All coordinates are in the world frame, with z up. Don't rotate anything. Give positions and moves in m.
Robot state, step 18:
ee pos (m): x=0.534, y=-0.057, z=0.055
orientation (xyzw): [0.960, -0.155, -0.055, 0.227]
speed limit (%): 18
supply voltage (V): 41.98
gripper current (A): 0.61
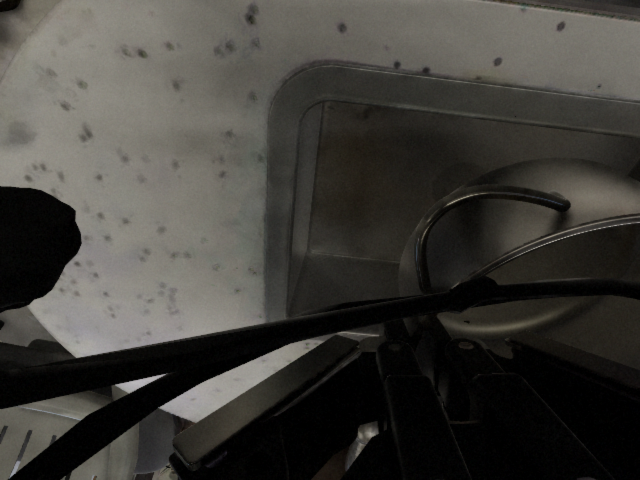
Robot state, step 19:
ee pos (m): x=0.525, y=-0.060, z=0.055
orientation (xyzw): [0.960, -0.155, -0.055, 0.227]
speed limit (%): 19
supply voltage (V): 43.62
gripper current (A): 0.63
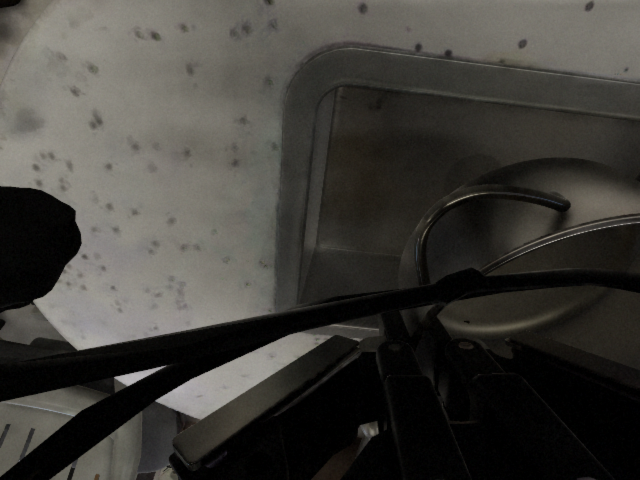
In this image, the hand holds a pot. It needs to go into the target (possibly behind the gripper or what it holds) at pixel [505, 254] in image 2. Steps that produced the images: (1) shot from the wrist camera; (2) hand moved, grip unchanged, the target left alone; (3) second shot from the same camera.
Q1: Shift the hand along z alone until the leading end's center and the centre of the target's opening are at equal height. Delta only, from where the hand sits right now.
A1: x=0.000, y=0.000, z=-0.010
